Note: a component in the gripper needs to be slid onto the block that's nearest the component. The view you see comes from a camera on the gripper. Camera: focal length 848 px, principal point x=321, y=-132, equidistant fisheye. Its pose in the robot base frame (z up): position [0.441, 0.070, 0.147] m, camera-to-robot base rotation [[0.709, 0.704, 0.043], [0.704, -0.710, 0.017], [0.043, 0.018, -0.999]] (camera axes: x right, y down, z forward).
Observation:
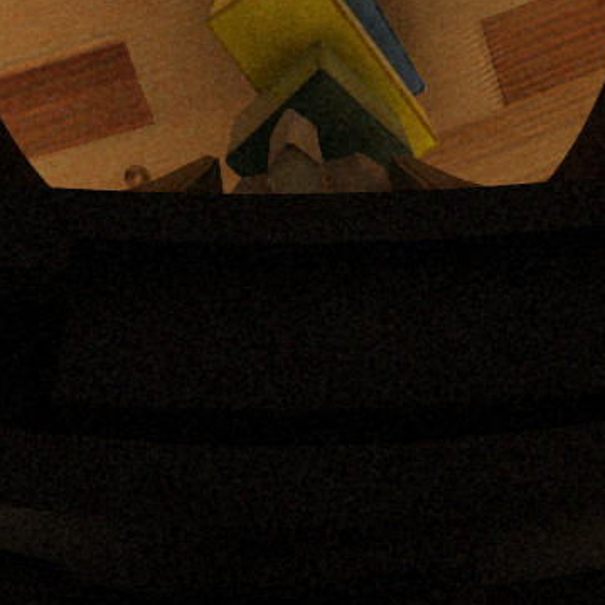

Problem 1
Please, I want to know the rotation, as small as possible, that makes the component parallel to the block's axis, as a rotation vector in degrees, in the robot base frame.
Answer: [2, 3, 0]
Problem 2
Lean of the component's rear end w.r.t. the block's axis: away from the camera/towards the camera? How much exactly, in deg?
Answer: 3 degrees towards
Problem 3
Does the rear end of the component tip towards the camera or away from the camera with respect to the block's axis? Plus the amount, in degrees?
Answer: 3 degrees towards
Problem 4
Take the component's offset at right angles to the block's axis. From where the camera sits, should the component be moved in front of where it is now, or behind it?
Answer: in front
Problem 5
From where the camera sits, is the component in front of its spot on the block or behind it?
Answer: behind
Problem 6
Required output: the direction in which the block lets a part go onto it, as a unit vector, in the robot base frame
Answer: [0.00, 0.00, -1.00]
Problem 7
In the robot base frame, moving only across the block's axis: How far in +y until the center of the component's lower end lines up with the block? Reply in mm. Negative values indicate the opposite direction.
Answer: 4.4
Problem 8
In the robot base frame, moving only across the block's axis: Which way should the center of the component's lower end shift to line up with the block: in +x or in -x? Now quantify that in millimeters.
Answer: 0.7 mm +x
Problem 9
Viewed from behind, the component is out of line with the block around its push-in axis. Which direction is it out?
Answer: Counterclockwise
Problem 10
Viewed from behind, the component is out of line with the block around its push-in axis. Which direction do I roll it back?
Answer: Clockwise
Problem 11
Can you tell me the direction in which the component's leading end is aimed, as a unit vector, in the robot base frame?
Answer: [0.05, -0.03, -1.00]
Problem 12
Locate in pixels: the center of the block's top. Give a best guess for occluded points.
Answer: x=320, y=162
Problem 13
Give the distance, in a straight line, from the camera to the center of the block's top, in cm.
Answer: 18.0 cm
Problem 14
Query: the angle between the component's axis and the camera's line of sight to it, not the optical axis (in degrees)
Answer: 19
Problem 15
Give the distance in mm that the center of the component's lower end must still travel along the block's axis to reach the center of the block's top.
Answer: 6.9 mm
